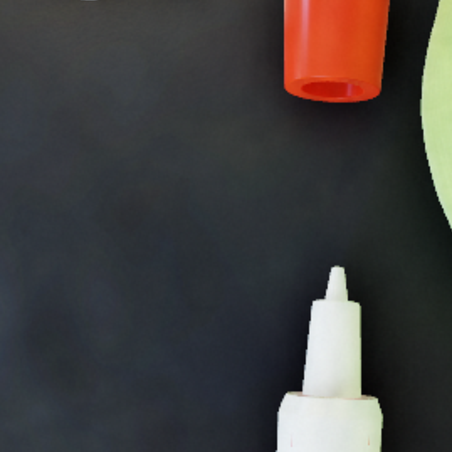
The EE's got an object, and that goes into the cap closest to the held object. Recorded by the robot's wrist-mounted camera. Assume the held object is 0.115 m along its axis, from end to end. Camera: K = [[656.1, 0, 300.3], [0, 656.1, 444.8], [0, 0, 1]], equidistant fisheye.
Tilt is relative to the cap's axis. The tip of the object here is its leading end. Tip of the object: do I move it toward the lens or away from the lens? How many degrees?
Toward the lens, 7°
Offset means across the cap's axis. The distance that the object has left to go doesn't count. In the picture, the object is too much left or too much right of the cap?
Too much right
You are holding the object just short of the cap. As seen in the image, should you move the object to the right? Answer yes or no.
No
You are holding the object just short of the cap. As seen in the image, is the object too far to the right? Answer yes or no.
Yes
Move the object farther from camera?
No
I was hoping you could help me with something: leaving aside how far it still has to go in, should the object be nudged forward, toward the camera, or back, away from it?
forward
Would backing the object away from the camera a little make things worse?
Yes
